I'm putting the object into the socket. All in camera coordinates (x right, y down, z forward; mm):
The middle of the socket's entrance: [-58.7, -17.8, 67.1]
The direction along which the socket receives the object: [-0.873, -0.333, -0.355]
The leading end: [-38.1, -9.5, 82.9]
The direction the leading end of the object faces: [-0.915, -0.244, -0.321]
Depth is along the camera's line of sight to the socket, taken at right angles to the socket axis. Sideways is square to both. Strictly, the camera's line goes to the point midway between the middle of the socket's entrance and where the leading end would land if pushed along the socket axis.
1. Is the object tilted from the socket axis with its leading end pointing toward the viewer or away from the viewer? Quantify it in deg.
2.3° away
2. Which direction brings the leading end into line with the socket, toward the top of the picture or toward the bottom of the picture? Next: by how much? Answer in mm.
0 mm
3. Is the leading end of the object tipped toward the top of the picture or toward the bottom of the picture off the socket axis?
down
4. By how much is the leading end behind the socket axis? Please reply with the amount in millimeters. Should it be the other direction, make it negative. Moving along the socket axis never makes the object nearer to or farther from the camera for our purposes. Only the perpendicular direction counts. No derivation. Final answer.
7
